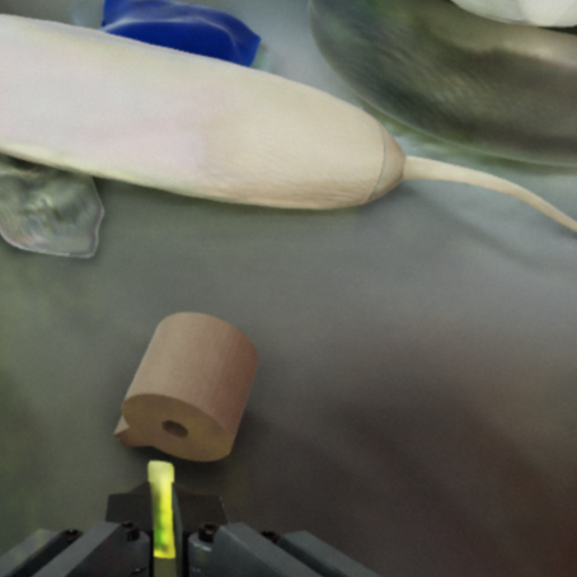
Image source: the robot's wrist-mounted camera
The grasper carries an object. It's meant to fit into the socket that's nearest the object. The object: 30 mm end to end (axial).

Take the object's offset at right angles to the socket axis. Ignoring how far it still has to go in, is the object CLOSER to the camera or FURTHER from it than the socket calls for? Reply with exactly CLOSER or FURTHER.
CLOSER

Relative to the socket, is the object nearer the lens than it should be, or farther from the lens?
Nearer

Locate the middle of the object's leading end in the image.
(160, 460)

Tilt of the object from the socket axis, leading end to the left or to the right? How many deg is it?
Left, 23°

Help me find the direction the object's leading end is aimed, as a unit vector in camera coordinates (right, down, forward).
[0.00, -0.87, 0.49]

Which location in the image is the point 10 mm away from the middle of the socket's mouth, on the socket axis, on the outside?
(165, 453)

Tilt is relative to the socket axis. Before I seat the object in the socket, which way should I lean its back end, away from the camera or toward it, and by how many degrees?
Toward the camera, by 11 degrees.

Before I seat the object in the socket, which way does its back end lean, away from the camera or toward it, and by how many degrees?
Away from the camera, by 11 degrees.

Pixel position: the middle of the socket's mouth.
(175, 429)

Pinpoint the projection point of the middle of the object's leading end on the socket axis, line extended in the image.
(159, 469)

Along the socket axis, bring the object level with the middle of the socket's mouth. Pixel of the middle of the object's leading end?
(175, 420)

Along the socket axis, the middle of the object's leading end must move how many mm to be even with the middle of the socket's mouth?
16.2 mm
